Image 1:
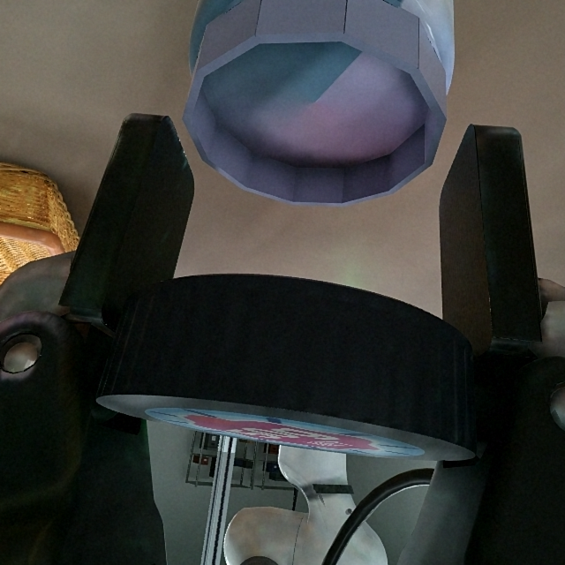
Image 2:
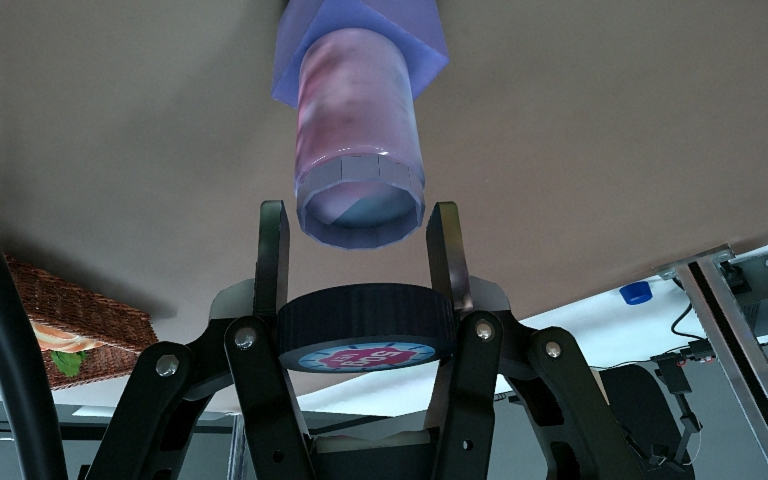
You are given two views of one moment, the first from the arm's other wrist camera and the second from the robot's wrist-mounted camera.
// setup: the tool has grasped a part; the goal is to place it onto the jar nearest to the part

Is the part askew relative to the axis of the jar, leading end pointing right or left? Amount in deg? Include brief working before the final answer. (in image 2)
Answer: Leading end at (365, 312)
10 mm back along its center line: (367, 345)
If it were straight, that would be at (367, 345)
The difference has a component of 0.4 px right
At about 3.43 px/mm, that's 0.4 / 3.43 = 0.1 mm
Its tail end leans asin(0.1 / 10) = 1° that way, so its leading end points left
=> Left, 1 deg

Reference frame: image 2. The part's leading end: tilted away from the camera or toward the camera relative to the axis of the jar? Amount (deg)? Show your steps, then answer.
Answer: Leading end at (365, 312)
10 mm back along its center line: (367, 345)
If it were straight, that would be at (367, 345)
The difference has a component of 0.8 px away from the camera
At about 1.01 px/mm, that's 0.8 / 1.01 = 0.8 mm
Its tail end leans asin(0.8 / 10) = 5° that way, so its leading end points toward the camera
=> Toward, 5 deg

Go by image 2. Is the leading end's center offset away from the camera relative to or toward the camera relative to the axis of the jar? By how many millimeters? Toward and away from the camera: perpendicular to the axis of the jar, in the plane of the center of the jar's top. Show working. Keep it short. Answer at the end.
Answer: Image 2: leading end at (365, 312), jar at (361, 219)
Image 1: leading end at (293, 344), jar at (311, 142)
Let g be the gap along the axis, d the offset away from image 2's camera, and s the offset to the right in image 2
s ≈ -0.3 mm
In image 2 it looks 28.4 mm out along the axis: 0.83 g + 0.56 d = 28.4
In image 1 it looks 30.4 mm out along the axis: 0.79 g - 0.61 d + 0.09 s = 30.4
Solving: g = 36.2 mm, d = -3.0 mm
=> Toward, 3.0 mm
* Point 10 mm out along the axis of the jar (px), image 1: (305, 190)
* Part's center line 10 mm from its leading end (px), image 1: (284, 409)
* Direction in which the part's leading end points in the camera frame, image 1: [0.14, -0.90, 0.40]
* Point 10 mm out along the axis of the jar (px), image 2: (362, 243)
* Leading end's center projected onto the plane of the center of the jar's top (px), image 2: (360, 214)
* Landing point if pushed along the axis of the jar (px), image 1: (313, 152)
